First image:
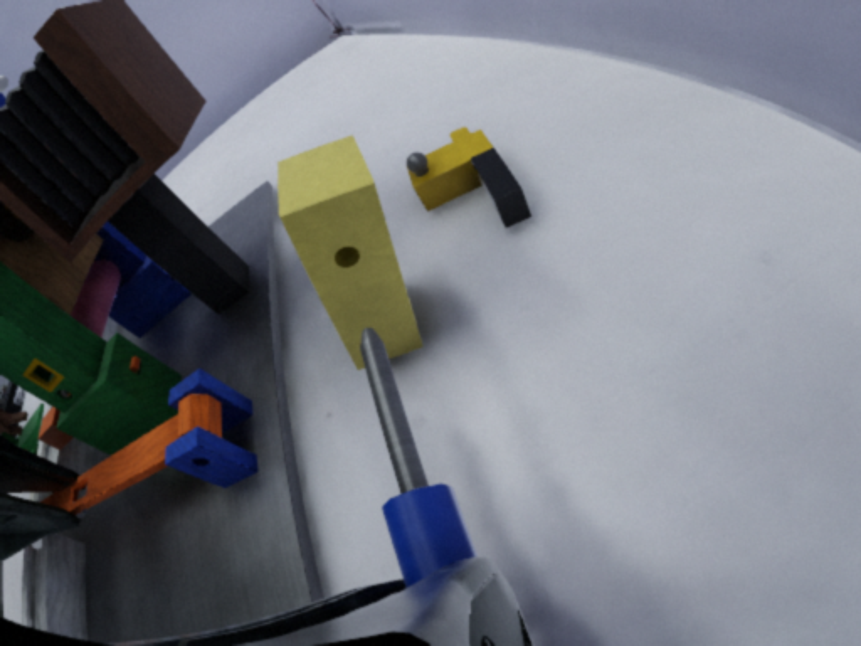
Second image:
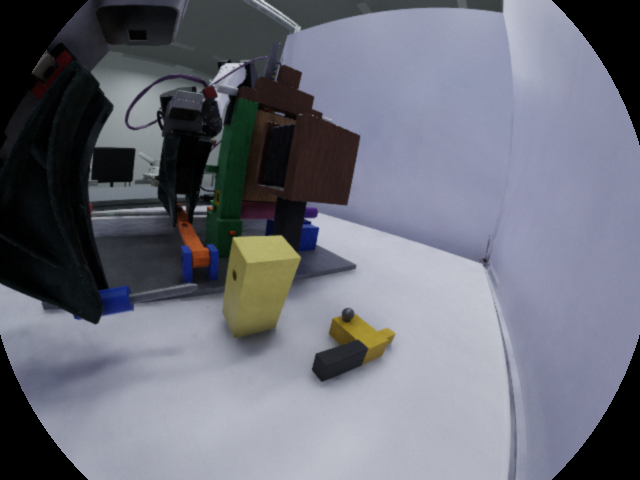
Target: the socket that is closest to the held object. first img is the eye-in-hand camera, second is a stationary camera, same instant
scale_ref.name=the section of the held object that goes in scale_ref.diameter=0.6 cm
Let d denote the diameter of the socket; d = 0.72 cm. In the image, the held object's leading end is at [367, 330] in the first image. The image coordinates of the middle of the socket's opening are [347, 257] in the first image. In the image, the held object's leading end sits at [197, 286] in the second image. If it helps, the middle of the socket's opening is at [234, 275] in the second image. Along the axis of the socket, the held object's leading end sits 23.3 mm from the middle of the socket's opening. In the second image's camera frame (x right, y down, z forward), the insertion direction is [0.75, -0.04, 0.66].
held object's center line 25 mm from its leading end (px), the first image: [393, 419]
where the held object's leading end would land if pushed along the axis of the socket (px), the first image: [351, 273]
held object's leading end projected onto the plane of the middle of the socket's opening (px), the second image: [233, 281]

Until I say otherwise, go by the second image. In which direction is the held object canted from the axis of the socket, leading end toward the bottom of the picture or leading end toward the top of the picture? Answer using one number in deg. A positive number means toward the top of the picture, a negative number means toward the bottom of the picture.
4

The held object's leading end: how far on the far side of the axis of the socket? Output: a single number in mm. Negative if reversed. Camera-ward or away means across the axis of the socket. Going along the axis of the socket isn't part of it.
5

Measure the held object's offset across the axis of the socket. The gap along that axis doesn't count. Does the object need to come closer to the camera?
Yes.

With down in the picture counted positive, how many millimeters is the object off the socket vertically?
4 mm

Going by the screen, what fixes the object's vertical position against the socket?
Bring it higher

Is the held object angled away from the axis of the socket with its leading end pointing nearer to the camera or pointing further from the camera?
nearer
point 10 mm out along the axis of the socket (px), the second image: [219, 276]
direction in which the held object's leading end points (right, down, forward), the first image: [-0.30, -0.78, 0.55]
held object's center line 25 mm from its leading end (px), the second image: [158, 293]

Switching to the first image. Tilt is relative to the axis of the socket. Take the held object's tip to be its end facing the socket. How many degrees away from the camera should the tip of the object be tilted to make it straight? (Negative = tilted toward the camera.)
7°

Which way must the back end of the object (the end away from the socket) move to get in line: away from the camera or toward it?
Toward it
